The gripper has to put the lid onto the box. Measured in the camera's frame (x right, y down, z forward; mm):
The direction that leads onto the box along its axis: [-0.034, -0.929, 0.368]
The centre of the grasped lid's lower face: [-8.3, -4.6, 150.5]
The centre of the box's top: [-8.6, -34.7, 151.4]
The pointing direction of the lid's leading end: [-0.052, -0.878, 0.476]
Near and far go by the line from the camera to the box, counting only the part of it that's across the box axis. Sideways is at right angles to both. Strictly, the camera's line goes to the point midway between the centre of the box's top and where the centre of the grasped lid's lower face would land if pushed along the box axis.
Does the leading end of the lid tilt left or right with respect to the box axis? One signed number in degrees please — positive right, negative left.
-0.7

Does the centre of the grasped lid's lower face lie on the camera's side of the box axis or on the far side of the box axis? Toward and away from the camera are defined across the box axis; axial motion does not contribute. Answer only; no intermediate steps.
Far side

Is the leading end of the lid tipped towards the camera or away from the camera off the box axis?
Away
